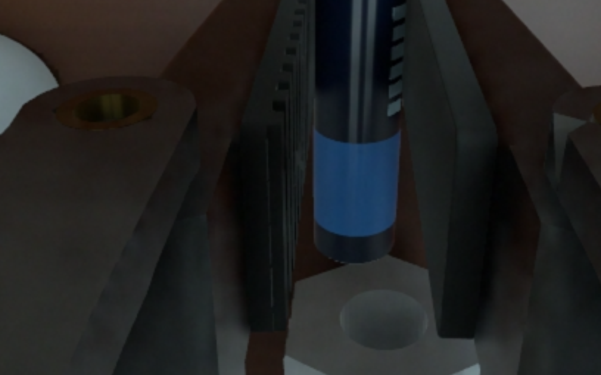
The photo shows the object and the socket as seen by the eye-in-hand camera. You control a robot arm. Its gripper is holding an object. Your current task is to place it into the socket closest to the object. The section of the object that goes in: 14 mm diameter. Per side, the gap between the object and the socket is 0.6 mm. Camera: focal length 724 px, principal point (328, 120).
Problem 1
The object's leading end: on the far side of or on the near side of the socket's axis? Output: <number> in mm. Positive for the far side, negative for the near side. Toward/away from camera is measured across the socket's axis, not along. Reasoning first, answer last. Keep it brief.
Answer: Leading end at (353, 248), socket at (383, 318)
Gap along the axis ≈ 10.4 mm
Pushed straight in, it lands at (353, 295)
Its miss has a component of 22.4 px to the far side
Scale that way ≈ 3.79 px/mm
Offset = 22.4 / 3.79 = 5.9 mm
=> 5.9

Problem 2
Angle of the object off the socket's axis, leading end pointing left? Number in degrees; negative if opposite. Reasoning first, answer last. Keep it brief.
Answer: Leading end at (353, 248)
30 mm back along its center line: (357, 91)
If it were straight, that would be at (353, 92)
The difference has a component of 4.6 px right
At about 6.36 px/mm, that's 4.6 / 6.36 = 0.7 mm
Its rear end leans asin(0.7 / 30) = 1° that way, so its leading end points left
=> 1

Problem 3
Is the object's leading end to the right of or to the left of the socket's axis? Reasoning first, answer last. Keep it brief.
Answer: Leading end at (353, 248), socket at (383, 318)
Gap along the axis ≈ 10.4 mm
Pushed straight in, it lands at (353, 295)
Its miss has a component of 30.1 px left
Scale that way ≈ 5.63 px/mm
Offset = 30.1 / 5.63 = 5.3 mm
=> left

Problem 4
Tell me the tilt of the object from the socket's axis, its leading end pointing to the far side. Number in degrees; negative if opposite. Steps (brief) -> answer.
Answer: If it were straight, the object would be seen about 54° from end-on
It's seen about 54° from end-on
Its rear end leans 54 - 54 = 0°
=> 0

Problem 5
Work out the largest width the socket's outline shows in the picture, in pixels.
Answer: 88

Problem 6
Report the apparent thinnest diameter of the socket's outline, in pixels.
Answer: 60

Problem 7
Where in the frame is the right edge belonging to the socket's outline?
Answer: (427, 319)

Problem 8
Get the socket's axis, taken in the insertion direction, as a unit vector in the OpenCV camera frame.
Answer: [0.02, 0.90, 0.44]

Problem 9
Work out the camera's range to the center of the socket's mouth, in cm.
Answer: 13.1 cm
